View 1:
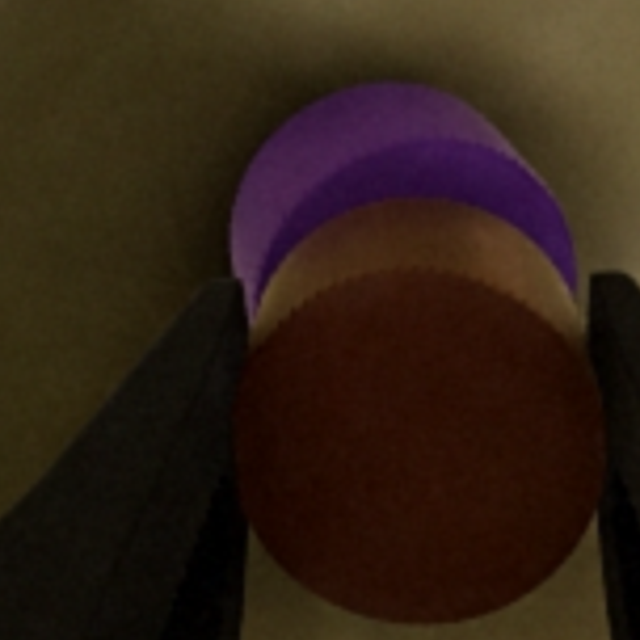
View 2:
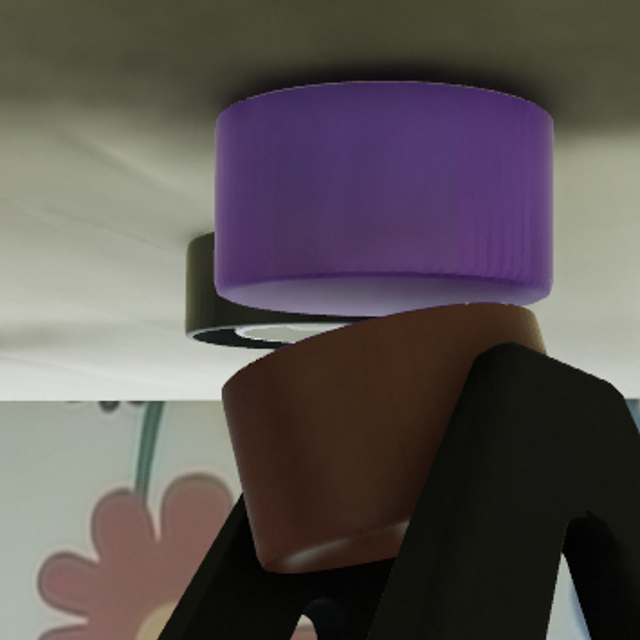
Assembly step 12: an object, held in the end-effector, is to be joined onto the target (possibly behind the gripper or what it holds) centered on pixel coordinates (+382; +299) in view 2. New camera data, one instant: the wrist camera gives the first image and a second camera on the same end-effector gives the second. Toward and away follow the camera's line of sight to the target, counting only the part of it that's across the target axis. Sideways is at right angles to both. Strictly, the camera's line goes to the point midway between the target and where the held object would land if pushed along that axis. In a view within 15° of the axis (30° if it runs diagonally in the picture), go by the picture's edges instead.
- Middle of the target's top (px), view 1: [421, 299]
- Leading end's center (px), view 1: [417, 355]
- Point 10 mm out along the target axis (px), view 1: [452, 354]
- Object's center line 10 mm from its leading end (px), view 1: [417, 410]
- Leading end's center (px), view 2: [378, 357]
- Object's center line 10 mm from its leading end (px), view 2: [404, 462]
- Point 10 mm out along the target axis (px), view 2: [382, 405]
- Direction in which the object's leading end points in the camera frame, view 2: [-0.23, -0.95, 0.21]
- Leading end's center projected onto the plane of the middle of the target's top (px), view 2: [378, 295]
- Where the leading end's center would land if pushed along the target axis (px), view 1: [401, 324]
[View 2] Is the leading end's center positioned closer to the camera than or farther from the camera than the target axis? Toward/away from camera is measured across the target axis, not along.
Closer
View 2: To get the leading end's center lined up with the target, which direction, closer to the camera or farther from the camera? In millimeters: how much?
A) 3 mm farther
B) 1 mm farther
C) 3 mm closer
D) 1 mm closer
A
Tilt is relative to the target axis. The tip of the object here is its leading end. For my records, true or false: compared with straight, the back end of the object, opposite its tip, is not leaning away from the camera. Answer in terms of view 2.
True
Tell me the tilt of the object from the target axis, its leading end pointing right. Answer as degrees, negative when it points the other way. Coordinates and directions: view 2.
-14
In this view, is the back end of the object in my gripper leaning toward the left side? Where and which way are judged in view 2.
No
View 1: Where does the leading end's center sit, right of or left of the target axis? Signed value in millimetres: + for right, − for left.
-3
